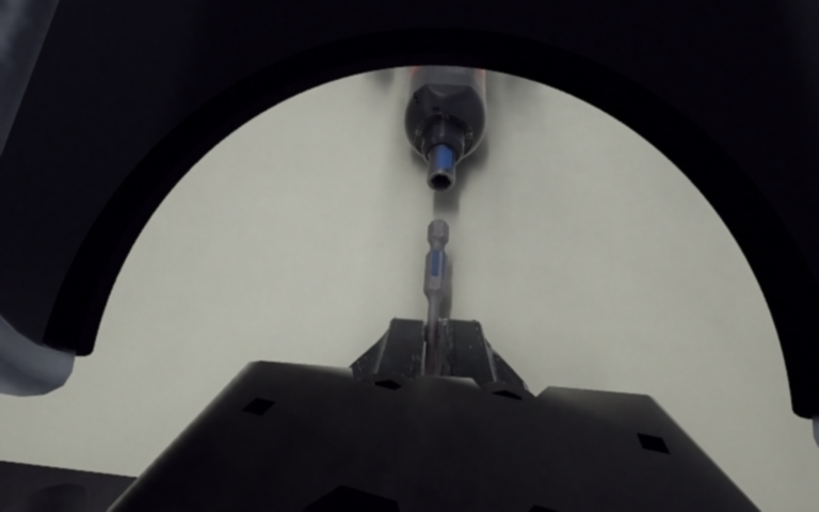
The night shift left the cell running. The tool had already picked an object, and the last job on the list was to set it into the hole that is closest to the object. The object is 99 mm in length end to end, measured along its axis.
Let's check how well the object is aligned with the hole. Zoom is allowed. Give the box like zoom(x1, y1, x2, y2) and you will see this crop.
zoom(320, 130, 500, 310)
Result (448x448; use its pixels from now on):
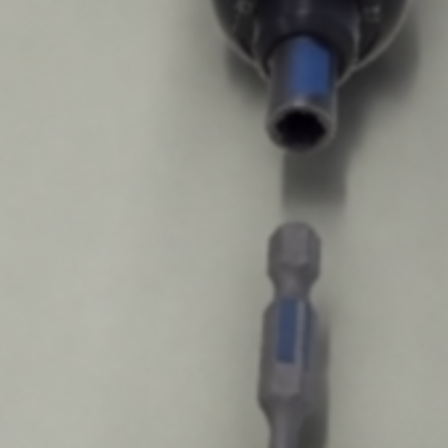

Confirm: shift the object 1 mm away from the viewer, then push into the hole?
No. That move goes the wrong way. Swing the object's rear end 6° toward the viewer, pivoting on its leading end. Move the object 1 mm toward the viewer. Then push it straight in.
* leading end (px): [295, 232]
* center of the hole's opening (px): [300, 130]
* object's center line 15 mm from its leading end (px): [289, 329]
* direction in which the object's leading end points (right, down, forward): [0.09, -0.87, 0.48]
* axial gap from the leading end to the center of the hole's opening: 19 mm
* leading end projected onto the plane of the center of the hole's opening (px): [301, 133]
